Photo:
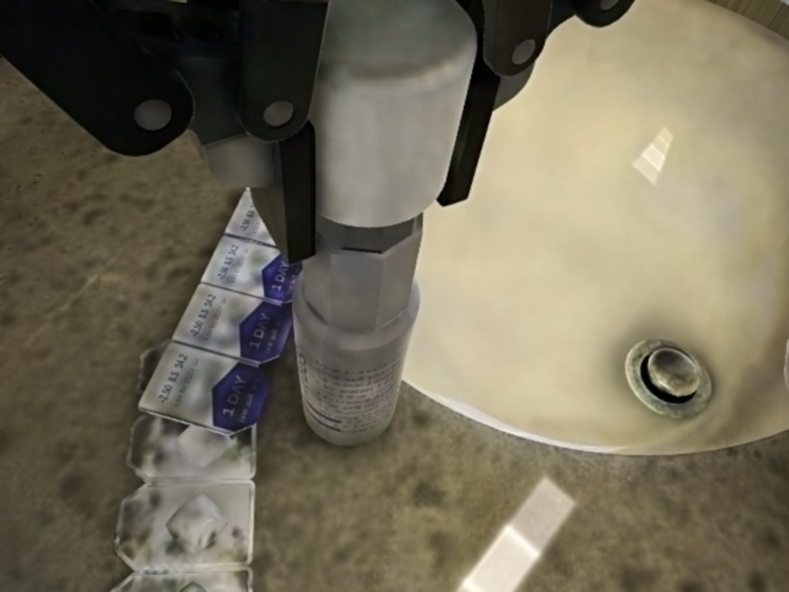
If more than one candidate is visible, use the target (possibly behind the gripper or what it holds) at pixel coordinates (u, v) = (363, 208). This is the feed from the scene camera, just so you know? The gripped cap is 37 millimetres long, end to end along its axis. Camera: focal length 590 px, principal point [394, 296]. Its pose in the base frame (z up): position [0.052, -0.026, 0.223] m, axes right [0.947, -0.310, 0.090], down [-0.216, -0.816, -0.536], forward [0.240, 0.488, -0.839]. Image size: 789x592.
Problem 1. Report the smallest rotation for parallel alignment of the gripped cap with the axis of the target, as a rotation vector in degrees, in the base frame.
[-1, 0, 0]
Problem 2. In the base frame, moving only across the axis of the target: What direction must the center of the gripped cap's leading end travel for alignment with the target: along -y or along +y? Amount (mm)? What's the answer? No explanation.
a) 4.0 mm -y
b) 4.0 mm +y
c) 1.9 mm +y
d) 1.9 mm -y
a
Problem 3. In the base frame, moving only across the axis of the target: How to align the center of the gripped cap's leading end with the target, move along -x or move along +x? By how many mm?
-x, 1.7 mm
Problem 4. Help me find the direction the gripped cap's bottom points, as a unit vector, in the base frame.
[0.00, 0.01, -1.00]
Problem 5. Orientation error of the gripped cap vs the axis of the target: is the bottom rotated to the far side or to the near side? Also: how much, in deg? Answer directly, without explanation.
Far side, 0.9 degrees
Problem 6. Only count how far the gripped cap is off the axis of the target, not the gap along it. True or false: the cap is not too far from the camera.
False
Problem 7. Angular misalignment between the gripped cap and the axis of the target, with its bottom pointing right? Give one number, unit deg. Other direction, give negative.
-0.1
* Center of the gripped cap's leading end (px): [366, 171]
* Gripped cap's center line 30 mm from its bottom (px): [375, 55]
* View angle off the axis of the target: 41.0 degrees
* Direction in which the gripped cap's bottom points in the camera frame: [-0.09, 0.52, 0.85]
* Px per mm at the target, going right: 4.3
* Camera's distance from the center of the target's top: 13.8 cm
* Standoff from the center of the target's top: 7.5 mm
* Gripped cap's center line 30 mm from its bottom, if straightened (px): [375, 54]
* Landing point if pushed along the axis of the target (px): [365, 194]
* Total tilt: 0.9 degrees
